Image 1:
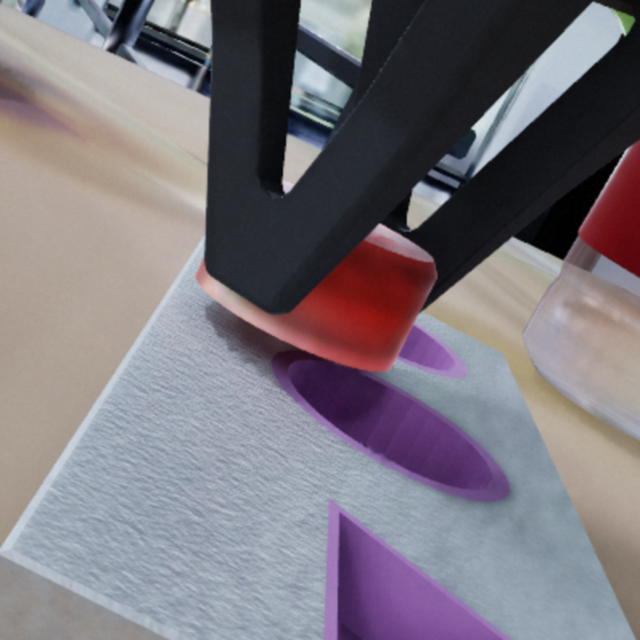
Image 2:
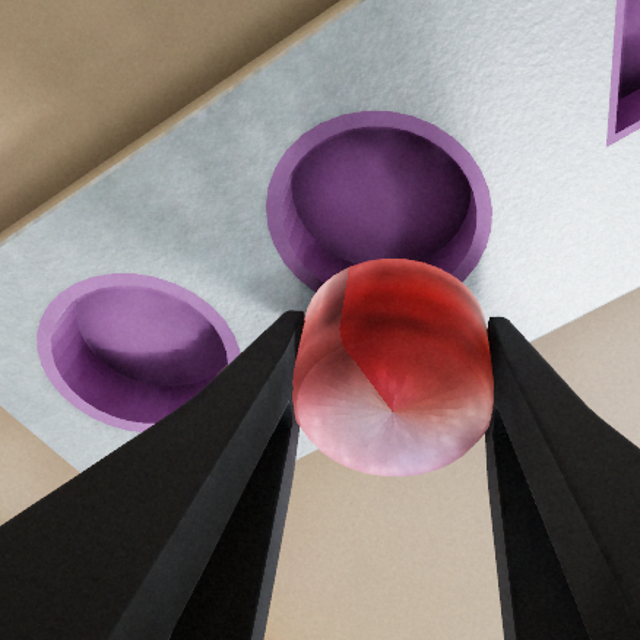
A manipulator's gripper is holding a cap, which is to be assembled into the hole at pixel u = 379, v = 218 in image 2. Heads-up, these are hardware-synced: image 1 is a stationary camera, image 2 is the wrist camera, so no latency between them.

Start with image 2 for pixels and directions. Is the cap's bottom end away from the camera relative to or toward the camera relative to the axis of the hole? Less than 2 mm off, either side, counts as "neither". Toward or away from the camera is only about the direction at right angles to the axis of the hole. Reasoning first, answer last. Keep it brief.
Image 2: leading end at (395, 334), hole at (379, 218)
Image 1: leading end at (294, 318), hole at (390, 421)
Let g be the gap along the axis, d the offset away from image 2's camera, and s the offset to the right in image 2
s ≈ 3.6 mm
In image 2 it looks 20.1 mm out along the axis: 0.49 g + 0.87 d - 0.03 s = 20.1
In image 1 it looks 6.0 mm out along the axis: 0.96 g + 0.12 d - 0.26 s = 6.0
Solving: g = 4.6 mm, d = 20.6 mm
Final answer: Away
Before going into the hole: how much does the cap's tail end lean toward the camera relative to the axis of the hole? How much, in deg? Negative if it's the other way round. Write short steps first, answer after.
If it were straight, the cap would be seen about 39° from end-on
It's seen about 42° from end-on
Its tail end leans 42 - 39 = 3° away from the camera, so its leading end points toward the camera
Final answer: -3
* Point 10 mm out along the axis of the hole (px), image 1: (424, 363)
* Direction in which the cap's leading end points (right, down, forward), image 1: [-0.42, 0.88, 0.21]
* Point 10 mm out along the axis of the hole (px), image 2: (377, 249)
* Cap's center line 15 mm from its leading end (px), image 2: (393, 401)
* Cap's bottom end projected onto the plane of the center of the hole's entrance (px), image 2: (396, 317)
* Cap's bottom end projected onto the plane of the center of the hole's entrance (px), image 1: (279, 345)
